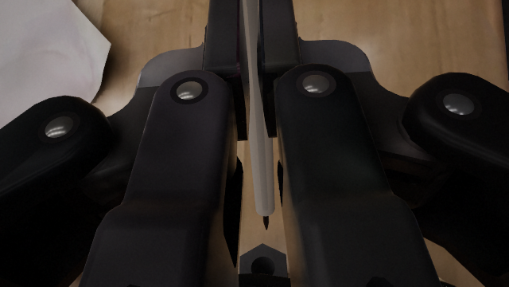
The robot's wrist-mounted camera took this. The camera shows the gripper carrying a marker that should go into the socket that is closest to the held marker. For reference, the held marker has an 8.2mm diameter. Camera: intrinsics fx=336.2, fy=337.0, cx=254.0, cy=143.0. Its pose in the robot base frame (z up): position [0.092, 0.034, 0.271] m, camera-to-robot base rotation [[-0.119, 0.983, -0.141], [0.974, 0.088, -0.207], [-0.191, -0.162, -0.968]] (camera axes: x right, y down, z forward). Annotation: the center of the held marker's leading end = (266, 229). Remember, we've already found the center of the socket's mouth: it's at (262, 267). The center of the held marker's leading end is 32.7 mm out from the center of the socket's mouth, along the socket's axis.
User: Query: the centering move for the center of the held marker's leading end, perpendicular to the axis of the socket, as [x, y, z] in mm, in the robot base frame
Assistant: [2.2, -3.2, 1.7]
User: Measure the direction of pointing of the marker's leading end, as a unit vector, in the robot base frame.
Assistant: [0.61, -0.02, -0.79]
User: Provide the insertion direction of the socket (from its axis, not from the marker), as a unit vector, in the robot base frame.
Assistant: [0.61, 0.00, -0.79]
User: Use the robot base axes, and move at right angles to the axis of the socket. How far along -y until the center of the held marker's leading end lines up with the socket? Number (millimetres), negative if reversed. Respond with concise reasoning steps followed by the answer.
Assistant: Move right ≈ -3.9 mm, along [-0.23, 0.96, -0.18]
Move to the far side ≈ -1.7 mm, along [-0.76, -0.29, -0.58]
y: -3.9 × 0.96 + -1.7 × -0.29 = -3.3 mm
Answer: 3.3
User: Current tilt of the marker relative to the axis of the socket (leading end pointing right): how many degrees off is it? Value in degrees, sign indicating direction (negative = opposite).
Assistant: -1
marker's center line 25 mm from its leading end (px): (264, 195)
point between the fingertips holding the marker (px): (252, 4)
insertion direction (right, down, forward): [0.08, 0.73, 0.68]
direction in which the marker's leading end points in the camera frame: [0.06, 0.73, 0.68]
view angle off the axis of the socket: 27 degrees
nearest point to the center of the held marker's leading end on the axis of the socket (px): (258, 233)
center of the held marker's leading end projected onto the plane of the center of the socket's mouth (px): (270, 263)
